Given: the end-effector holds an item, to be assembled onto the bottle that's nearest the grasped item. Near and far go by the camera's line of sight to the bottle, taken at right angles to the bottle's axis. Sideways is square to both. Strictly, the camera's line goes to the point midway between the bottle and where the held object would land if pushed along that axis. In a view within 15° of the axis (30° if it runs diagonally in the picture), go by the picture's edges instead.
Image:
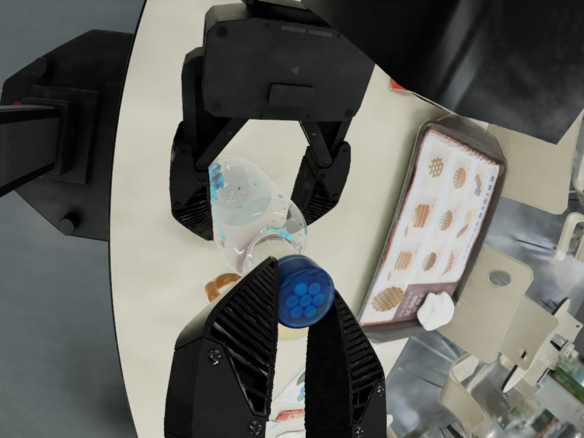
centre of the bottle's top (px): x=280, y=267
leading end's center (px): x=291, y=284
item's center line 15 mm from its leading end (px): x=304, y=299
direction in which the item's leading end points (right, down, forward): [-0.38, -0.22, 0.90]
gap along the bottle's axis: 25 mm
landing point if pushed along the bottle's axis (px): x=276, y=260
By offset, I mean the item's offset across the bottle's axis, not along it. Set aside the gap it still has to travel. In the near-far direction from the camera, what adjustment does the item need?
Move it farther from the camera.
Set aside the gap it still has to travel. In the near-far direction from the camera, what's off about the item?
It's too near the camera.
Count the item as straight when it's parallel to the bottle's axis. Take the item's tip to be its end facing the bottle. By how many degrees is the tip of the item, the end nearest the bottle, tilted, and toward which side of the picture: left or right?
6.4° to the left
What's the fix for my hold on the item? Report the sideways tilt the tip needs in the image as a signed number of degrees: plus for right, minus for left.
6.4°
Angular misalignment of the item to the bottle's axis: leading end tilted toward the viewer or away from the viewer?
away
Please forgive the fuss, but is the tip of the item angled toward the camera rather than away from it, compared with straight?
No
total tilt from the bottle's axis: 8.1°
